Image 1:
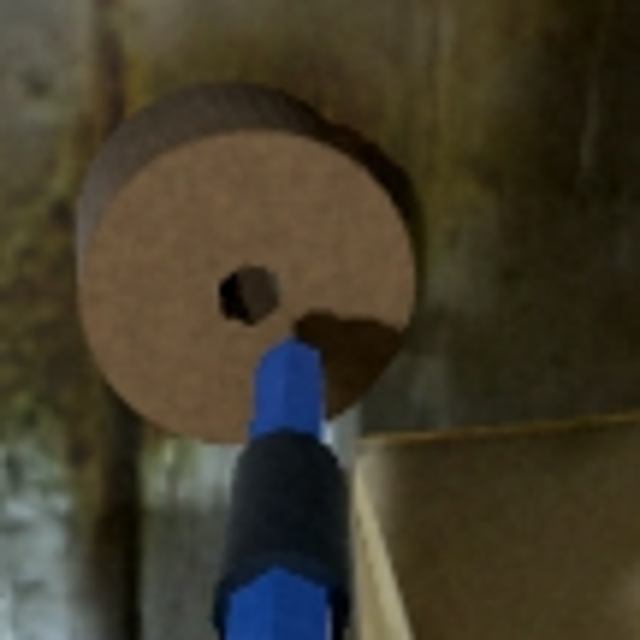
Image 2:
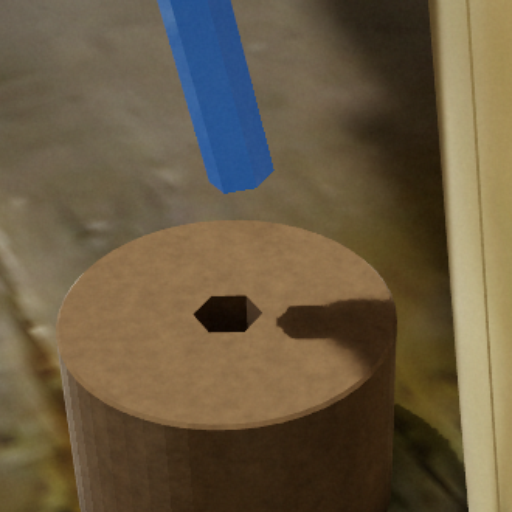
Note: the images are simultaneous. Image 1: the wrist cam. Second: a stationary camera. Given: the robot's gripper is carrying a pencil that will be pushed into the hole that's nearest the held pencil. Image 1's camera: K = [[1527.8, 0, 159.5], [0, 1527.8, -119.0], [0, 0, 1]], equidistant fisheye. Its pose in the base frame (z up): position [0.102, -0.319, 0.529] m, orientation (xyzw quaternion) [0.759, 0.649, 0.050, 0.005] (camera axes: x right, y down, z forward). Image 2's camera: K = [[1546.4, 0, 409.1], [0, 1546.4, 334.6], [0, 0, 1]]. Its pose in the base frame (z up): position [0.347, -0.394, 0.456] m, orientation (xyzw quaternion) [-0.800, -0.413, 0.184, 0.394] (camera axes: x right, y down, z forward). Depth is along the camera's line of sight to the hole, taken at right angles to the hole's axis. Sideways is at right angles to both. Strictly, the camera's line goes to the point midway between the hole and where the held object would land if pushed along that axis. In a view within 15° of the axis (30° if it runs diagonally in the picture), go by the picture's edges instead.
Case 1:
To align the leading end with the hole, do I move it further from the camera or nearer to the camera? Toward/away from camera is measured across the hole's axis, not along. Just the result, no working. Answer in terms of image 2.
Further
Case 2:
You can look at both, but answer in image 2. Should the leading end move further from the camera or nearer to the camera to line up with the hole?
Further
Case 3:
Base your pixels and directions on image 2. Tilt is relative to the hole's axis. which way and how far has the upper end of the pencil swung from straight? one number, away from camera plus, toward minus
+3°
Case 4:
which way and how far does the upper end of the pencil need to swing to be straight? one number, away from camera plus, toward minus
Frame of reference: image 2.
-3°
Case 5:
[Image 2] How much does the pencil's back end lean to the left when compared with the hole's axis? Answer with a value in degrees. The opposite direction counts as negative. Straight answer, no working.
11
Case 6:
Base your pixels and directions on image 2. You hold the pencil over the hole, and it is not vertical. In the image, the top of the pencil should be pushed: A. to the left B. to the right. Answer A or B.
B
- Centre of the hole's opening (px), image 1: (250,294)
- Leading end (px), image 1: (290,369)
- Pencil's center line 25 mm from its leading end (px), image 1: (288,424)
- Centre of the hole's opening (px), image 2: (227,313)
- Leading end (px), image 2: (241,176)
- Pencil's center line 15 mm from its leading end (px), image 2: (216,81)
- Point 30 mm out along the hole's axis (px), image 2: (219,144)
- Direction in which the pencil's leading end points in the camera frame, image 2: [0.17, 0.79, 0.59]
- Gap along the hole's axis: 25 mm
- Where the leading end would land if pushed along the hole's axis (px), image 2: (247,317)
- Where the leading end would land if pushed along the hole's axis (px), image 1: (265,306)
